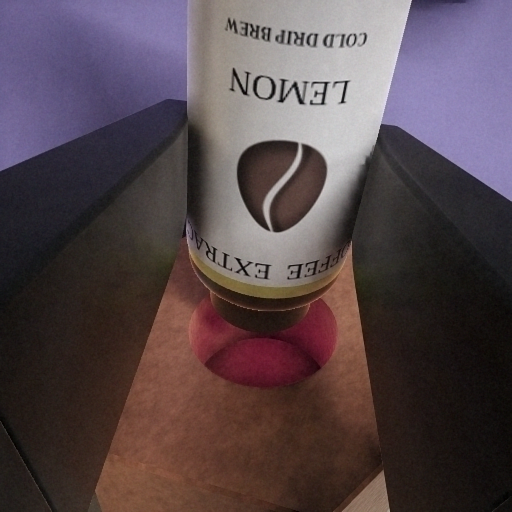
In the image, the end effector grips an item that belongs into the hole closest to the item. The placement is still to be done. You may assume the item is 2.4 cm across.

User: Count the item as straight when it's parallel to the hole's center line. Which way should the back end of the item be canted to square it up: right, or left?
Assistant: It should be canted left.
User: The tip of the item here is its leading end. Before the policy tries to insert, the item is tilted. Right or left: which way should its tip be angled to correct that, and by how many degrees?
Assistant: Right, 4 degrees
